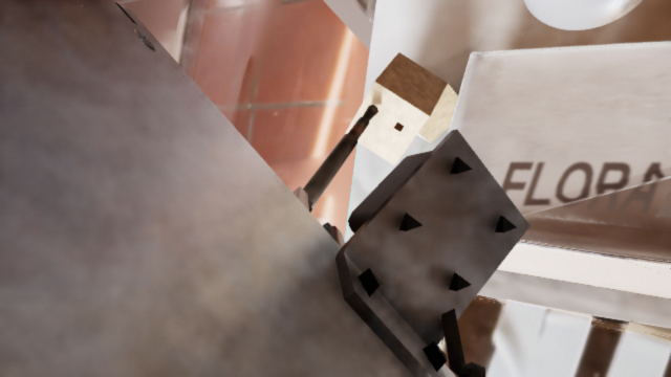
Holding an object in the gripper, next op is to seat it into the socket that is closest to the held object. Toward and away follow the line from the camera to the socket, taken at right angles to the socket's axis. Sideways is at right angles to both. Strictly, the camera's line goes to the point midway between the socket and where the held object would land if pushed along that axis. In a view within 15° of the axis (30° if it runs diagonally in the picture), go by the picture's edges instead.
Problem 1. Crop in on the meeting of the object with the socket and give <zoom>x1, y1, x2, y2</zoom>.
<zoom>330, 60, 440, 170</zoom>
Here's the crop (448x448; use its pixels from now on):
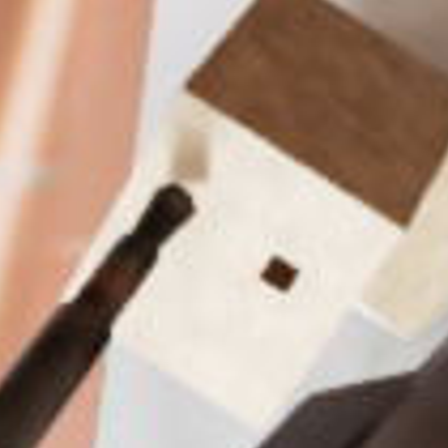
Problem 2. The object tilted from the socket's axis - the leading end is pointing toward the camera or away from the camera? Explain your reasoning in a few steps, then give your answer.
If it were straight, the object would be seen about 31° from end-on
It's seen about 26° from end-on
Its rear end leans 31 - 26 = 5° toward the camera, so its leading end points away from the camera
Answer: Away
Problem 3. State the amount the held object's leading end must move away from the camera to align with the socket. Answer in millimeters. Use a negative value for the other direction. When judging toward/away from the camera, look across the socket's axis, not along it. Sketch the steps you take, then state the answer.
Leading end at (172, 203), socket at (172, 205)
Gap along the axis ≈ 5.8 mm
Pushed straight in, it lands at (184, 187)
Its miss has a component of 21.7 px toward the camera
Scale that way ≈ 5.56 px/mm
Offset = 21.7 / 5.56 = 3.9 mm
Answer: +3.9
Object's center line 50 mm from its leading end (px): (74, 337)
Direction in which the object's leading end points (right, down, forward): [0.32, -0.49, 0.81]
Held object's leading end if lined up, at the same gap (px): (160, 221)
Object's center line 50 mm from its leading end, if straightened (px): (54, 358)
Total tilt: 5°
